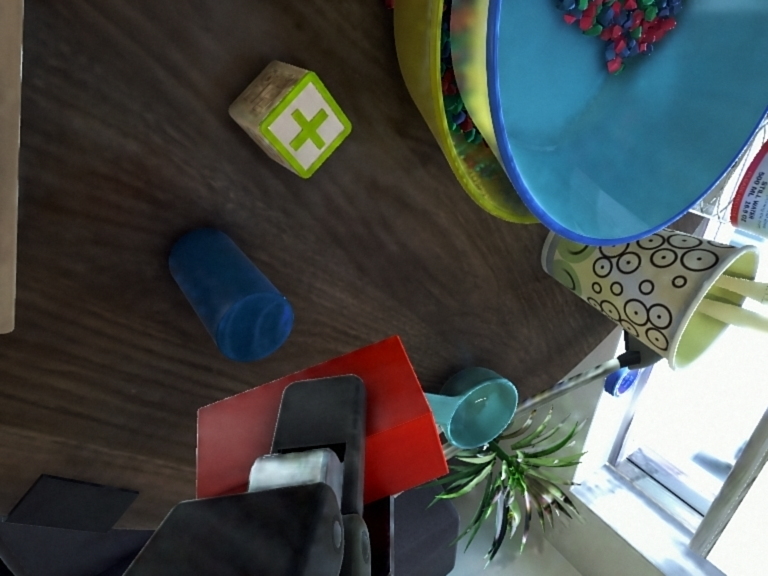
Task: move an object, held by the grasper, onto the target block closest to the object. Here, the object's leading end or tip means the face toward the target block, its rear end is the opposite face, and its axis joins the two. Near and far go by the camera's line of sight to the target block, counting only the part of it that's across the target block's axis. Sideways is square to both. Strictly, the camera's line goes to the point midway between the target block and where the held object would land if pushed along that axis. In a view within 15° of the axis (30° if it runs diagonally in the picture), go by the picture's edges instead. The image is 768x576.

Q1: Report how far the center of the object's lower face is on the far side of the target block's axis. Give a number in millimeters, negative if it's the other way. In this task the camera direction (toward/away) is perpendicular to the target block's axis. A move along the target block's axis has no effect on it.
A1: -0.2
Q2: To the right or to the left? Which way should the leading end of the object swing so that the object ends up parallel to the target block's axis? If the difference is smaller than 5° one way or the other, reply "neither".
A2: left
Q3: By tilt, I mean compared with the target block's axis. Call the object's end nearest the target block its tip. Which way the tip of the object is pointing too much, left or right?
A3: It points too much to the right.
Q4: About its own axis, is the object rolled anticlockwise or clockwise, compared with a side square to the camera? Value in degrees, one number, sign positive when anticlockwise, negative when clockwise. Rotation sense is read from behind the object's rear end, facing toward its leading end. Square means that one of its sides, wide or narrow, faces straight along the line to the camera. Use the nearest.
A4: 10
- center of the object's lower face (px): (314, 401)
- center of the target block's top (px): (256, 328)
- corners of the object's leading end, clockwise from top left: (197, 408), (397, 332), (416, 395), (239, 464)
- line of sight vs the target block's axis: 40°
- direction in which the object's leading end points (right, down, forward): [-0.27, -0.57, 0.78]
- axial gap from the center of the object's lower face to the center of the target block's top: 43.7 mm
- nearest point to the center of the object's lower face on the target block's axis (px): (314, 401)
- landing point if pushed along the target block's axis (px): (256, 327)
